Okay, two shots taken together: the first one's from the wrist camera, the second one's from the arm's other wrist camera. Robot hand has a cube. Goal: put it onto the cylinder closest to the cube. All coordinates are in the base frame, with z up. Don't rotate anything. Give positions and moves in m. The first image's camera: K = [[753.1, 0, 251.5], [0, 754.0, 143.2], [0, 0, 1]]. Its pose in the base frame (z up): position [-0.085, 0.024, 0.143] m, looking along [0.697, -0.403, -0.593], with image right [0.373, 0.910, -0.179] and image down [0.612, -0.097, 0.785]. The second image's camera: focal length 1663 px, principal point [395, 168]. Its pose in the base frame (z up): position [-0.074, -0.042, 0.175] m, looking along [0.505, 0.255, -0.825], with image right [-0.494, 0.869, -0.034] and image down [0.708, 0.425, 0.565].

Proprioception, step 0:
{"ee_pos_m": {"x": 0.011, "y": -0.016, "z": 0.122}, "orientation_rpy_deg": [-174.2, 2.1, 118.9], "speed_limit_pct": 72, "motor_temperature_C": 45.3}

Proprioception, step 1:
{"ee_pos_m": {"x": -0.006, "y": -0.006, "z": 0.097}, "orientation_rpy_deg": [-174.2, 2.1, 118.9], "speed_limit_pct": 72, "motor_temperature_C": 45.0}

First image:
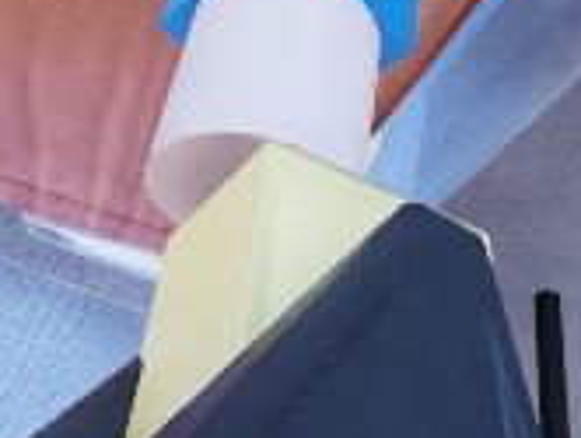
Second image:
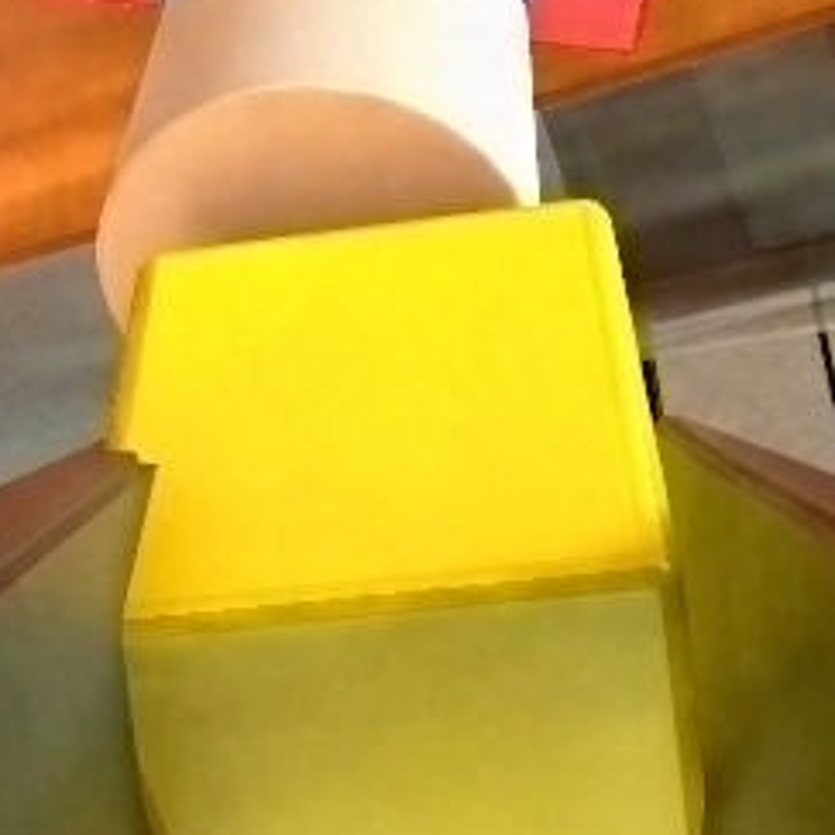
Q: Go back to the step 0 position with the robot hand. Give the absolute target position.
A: {"x": 0.011, "y": -0.016, "z": 0.122}
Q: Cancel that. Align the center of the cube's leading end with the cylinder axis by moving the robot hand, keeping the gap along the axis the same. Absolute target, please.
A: {"x": -0.010, "y": -0.015, "z": 0.097}
